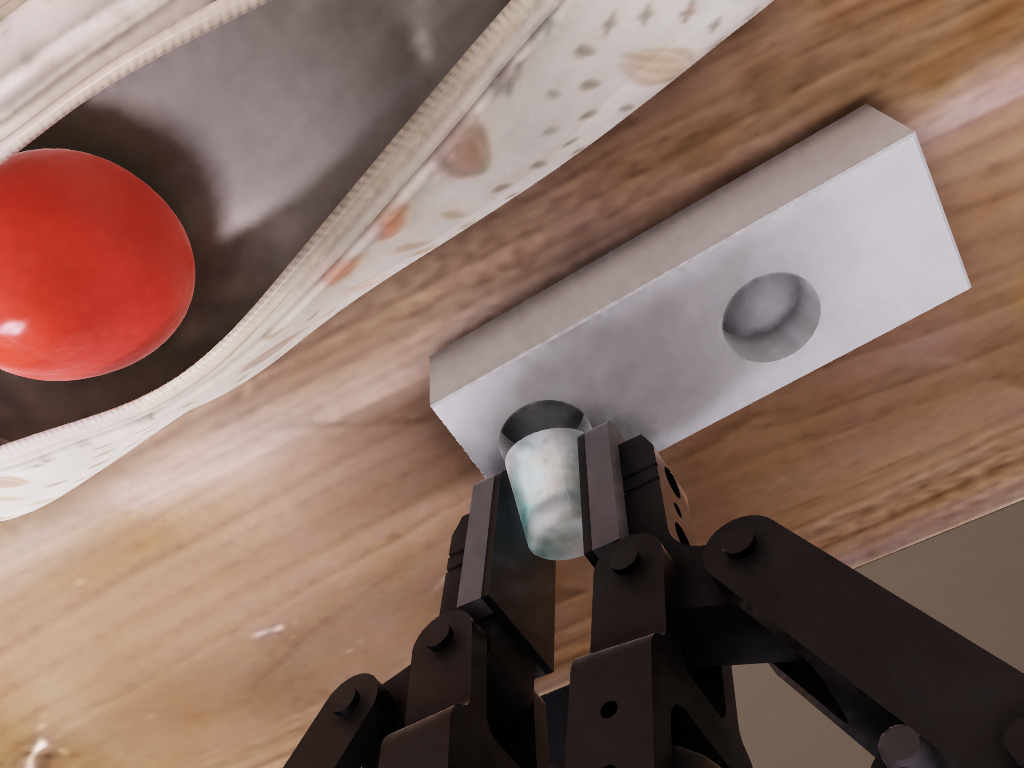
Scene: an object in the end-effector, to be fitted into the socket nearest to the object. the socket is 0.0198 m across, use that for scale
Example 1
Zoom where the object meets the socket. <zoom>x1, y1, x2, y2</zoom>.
<zoom>430, 340, 630, 540</zoom>
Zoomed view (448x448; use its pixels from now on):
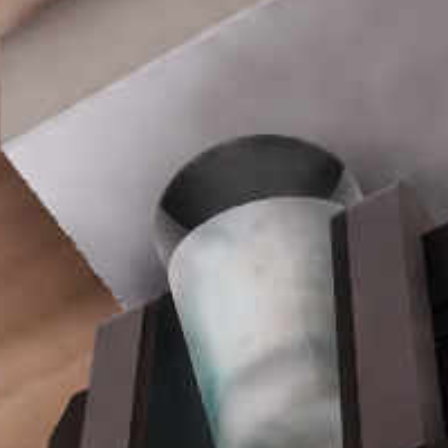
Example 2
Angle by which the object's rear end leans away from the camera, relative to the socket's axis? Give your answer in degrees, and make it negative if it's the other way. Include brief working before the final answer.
If it were straight, the object would be seen about 35° from end-on
It's seen about 56° from end-on
Its rear end leans 56 - 35 = 21° farther from the camera, so its leading end points closer to the camera
=> 21
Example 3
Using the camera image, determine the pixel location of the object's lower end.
(268, 258)
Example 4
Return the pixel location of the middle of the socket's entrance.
(259, 225)
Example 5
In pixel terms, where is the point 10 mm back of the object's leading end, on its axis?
(290, 350)
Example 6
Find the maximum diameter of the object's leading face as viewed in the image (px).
202
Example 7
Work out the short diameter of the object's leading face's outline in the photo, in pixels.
112
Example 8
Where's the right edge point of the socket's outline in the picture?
(364, 204)
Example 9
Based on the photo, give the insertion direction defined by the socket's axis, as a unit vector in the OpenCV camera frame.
[-0.08, -0.49, 0.87]
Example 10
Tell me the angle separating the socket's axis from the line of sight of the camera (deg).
34
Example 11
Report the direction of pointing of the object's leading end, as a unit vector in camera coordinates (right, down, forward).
[-0.17, -0.76, 0.62]
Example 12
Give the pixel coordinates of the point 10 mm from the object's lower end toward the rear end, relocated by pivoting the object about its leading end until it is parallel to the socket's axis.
(281, 323)
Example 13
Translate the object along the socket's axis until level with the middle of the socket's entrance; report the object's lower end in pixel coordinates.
(261, 225)
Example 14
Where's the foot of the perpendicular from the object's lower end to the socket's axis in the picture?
(266, 258)
